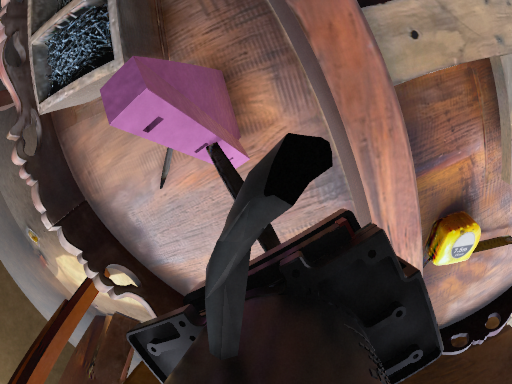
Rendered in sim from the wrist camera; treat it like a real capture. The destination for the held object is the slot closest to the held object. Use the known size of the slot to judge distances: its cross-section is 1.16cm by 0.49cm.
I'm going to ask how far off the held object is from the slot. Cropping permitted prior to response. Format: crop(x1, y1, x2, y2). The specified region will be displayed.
crop(150, 110, 250, 210)
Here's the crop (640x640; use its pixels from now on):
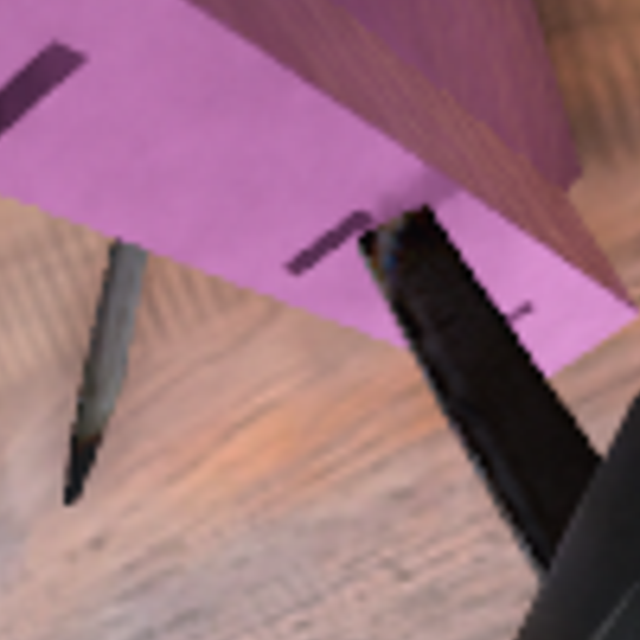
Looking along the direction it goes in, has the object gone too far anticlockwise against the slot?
No
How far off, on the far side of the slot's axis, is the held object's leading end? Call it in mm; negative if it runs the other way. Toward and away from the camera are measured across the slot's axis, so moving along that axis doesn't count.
+1.9
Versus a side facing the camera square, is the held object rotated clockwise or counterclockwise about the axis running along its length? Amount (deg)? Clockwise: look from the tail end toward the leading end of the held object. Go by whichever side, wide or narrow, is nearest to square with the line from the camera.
Unclear from this view: probably between 37.0 degrees clockwise and 5.0 degrees clockwise. A closer look or another angle would help.
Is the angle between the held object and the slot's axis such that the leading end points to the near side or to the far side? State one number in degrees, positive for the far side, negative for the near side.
-0.1
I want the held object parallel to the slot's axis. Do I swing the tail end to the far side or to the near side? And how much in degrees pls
0.1 degrees to the near side
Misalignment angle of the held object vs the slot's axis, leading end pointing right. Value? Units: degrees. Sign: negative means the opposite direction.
+0.1
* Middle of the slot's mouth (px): (329, 242)
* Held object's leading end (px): (392, 225)
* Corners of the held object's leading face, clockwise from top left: (355, 236), (427, 201), (427, 216), (357, 250)
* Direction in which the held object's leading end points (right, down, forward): [-0.52, -0.84, 0.16]
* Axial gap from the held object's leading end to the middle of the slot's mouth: 1.3 mm
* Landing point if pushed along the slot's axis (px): (387, 217)
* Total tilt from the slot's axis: 0.1 degrees
